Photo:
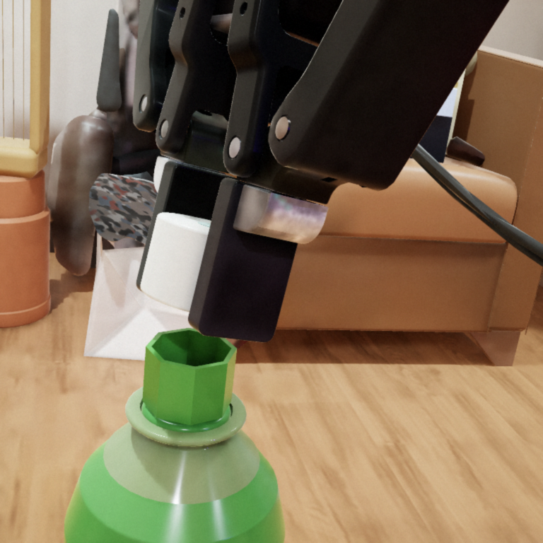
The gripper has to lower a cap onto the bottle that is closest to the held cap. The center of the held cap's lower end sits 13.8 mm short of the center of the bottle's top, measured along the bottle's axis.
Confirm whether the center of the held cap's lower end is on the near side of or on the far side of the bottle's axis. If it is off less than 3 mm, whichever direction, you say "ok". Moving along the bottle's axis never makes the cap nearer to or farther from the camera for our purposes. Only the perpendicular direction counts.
ok
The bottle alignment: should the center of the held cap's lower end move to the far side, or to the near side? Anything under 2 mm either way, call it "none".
none
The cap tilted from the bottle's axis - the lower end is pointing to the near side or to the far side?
near side
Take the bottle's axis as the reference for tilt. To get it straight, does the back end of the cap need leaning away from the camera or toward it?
Toward the camera
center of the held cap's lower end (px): (195, 301)
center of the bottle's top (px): (191, 347)
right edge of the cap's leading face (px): (250, 314)
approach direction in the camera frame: [-0.11, 0.93, 0.35]
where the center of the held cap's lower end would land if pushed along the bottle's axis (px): (191, 348)
